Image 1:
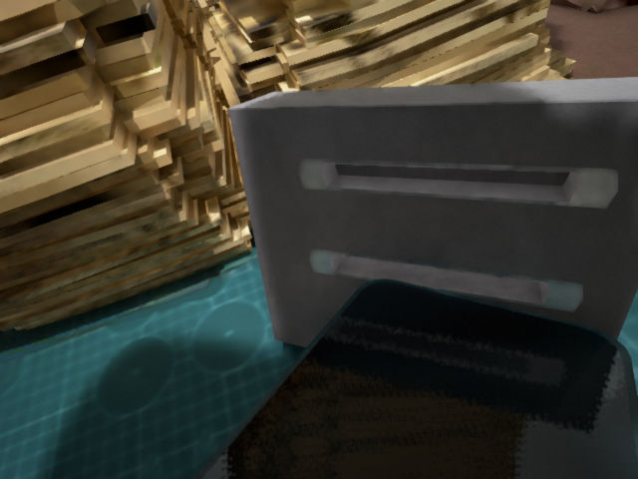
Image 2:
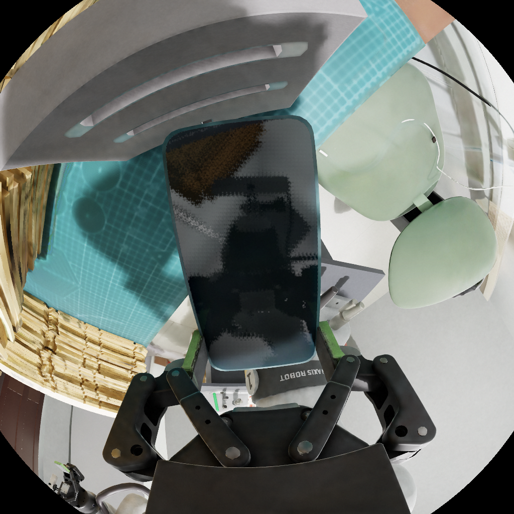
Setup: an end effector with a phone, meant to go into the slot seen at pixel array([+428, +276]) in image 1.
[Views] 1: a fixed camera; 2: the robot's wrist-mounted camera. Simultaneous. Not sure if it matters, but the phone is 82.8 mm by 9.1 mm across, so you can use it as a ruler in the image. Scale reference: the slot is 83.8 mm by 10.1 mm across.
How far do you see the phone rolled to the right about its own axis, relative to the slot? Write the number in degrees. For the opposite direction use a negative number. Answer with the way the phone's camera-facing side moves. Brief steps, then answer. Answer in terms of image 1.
Across its leading end, its midline runs from (383, 285) to (601, 339)
Matched to the slot, that would run from (383, 284) to (601, 339)
So it's rolled about 0°
=> 0

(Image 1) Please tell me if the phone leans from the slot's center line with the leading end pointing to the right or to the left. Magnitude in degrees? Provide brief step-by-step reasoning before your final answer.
Leading end at (478, 308)
50 mm back along its center line: (438, 417)
If it were straight, that would be at (470, 438)
The difference has a component of 35.5 px to the left
At about 4.48 px/mm, that's 35.5 / 4.48 = 7.9 mm
Its rear end leans asin(7.9 / 50) = 9° that way, so its leading end points to the right
=> Right, 9°

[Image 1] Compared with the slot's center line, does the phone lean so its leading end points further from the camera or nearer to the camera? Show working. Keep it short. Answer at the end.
If it were straight, the phone would be seen about 39° from end-on
It's seen about 35° from end-on
Its rear end leans 39 - 35 = 4° nearer to the camera, so its leading end points further from the camera
=> Further

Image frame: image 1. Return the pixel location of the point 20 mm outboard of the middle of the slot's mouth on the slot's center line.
(420, 308)

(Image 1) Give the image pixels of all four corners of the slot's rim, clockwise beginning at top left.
(329, 253), (552, 282), (546, 305), (331, 272)

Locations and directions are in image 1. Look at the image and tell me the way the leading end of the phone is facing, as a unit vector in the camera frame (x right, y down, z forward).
[0.52, -0.40, 0.75]

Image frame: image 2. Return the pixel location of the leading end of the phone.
(234, 119)

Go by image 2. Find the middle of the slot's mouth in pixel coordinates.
(194, 106)

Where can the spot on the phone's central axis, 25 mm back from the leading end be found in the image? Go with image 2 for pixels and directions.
(239, 163)

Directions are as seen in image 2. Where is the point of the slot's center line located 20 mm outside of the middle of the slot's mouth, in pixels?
(203, 138)

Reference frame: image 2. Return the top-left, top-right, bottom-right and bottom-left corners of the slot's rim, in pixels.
(124, 134), (271, 83), (268, 90), (132, 136)

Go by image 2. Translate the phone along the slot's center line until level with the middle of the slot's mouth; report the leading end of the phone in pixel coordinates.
(228, 96)

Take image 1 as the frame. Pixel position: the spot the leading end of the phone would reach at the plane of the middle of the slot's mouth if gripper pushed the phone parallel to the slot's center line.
(479, 284)

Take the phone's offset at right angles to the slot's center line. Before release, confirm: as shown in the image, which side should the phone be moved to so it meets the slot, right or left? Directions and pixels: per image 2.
Left
